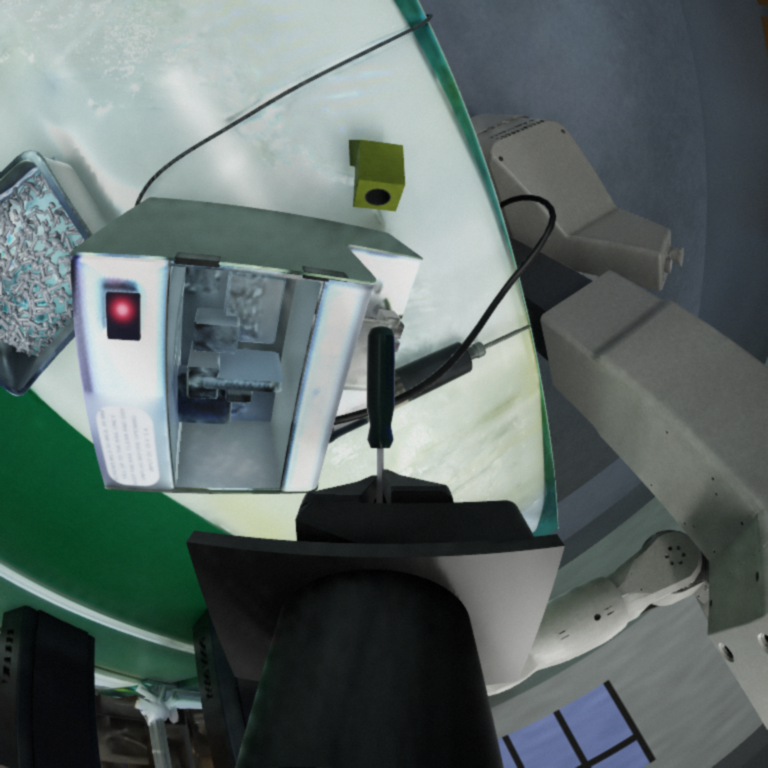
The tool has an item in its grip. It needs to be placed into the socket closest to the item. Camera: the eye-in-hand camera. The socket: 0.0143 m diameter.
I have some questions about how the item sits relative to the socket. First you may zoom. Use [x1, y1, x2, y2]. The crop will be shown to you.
[270, 160, 570, 460]
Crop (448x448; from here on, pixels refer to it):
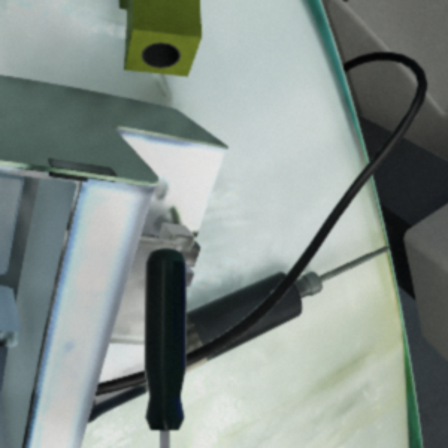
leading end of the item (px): x=165, y=249
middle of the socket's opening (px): x=161, y=55
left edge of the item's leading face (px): x=148, y=249
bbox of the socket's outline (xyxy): [143, 43, 178, 66]
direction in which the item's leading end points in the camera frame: [0.00, -1.00, 0.08]
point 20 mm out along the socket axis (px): x=160, y=92
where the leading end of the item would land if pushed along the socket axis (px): x=165, y=56
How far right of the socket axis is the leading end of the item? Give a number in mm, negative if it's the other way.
2
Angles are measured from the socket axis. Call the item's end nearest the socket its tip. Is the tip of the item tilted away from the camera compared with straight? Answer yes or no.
no
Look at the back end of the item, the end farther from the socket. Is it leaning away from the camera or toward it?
Away
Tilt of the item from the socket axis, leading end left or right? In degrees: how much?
right, 0.4 deg
